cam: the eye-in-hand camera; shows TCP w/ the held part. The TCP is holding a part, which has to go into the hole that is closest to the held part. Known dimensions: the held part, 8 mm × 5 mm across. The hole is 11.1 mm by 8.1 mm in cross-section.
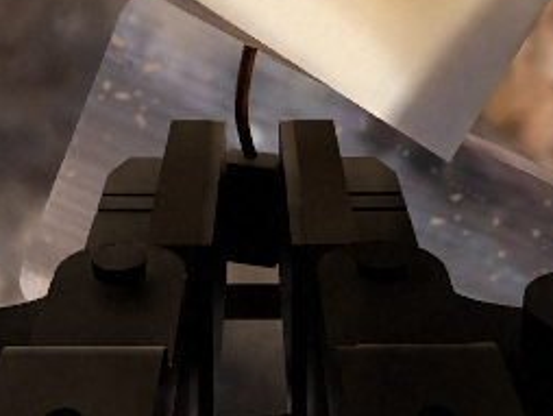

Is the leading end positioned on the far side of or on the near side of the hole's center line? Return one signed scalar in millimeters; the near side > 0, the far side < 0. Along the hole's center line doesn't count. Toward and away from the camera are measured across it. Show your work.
Leading end at (251,256), hole at (243,301)
Gap along the axis ≈ 6.8 mm
Pushed straight in, it lands at (252,301)
Its miss has a component of 0.0 px to the far side
Scale that way ≈ 4.42 px/mm
Offset = 0.0 / 4.42 = 0.0 mm
=> 0.0
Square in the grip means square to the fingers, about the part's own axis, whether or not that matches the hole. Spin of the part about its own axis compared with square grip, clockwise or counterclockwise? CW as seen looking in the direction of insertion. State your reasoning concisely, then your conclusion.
Across its leading end, its midline runs from (222,252) to (281,261)
Square in the fingers, that would run from (220,257) to (282,256)
So it's rolled about 18° clockwise
=> Clockwise
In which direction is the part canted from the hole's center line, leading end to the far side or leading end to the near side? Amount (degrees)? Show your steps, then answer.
Leading end at (251,256)
20 mm back along its center line: (251,113)
If it were straight, that would be at (249,119)
The difference has a component of 6.4 px to the far side
At about 3.58 px/mm, that's 6.4 / 3.58 = 1.8 mm
Its back end leans asin(1.8 / 20) = 5° that way, so its leading end points to the near side
=> 5° to the near side
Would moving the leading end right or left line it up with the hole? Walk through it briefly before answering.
Leading end at (251,256), hole at (243,301)
Gap along the axis ≈ 6.8 mm
Pushed straight in, it lands at (252,301)
Its miss has a component of 8.6 px right
Scale that way ≈ 7.56 px/mm
Offset = 8.6 / 7.56 = 1.1 mm
=> Left
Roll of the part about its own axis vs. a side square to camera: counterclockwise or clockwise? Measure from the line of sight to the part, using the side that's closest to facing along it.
Clockwise
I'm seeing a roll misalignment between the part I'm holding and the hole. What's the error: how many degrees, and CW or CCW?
17° CW
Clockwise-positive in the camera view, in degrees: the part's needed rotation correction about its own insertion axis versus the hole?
-17°
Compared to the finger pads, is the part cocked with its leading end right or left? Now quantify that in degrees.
0°
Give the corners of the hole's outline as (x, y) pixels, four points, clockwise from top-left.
(203,283), (285,283), (286,319), (199,319)
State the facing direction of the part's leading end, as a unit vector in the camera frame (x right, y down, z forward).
[0.00, 0.96, 0.28]
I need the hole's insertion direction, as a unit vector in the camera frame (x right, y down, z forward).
[0.01, 0.93, 0.36]
